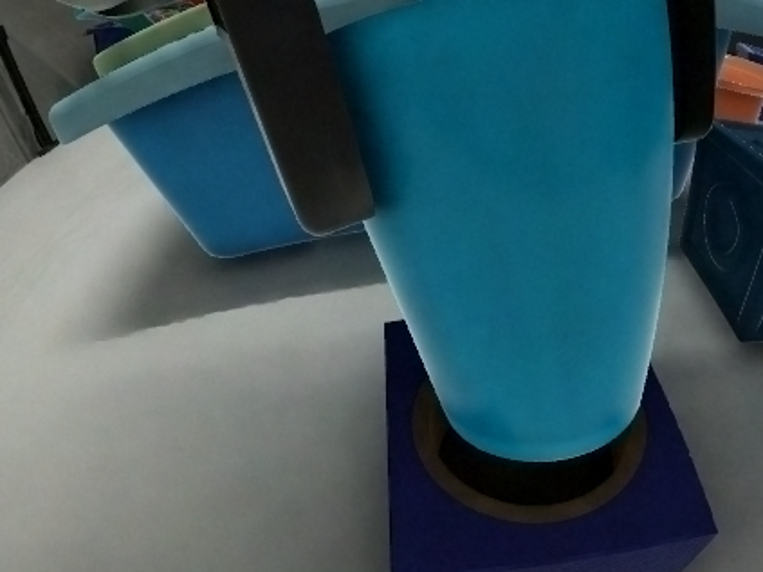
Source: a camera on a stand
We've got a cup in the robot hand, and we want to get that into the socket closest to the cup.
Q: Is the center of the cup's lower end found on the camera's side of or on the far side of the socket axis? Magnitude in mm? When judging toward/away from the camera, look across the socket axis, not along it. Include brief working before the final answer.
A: Lower end at (541, 391), socket at (530, 412)
Gap along the axis ≈ 7.9 mm
Pushed straight in, it lands at (538, 421)
Its miss has a component of 8.1 px towards the camera
Scale that way ≈ 4.75 px/mm
Offset = 8.1 / 4.75 = 1.7 mm
Answer: 1.7 mm to the camera's side
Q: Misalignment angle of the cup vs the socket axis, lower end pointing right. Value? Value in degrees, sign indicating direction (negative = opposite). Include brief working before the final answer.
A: Lower end at (541, 391)
50 mm back along its center line: (482, 39)
If it were straight, that would be at (549, 40)
The difference has a component of 70.9 px left
At about 10.01 px/mm, that's 70.9 / 10.01 = 7.1 mm
Its rear end leans asin(7.1 / 50) = 8° that way, so its lower end points right
Answer: 8
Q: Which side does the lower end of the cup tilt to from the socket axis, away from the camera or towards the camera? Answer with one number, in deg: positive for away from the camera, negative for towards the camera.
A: -10
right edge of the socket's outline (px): (630, 423)
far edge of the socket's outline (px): (536, 341)
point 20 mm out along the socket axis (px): (536, 324)
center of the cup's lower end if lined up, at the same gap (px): (533, 381)
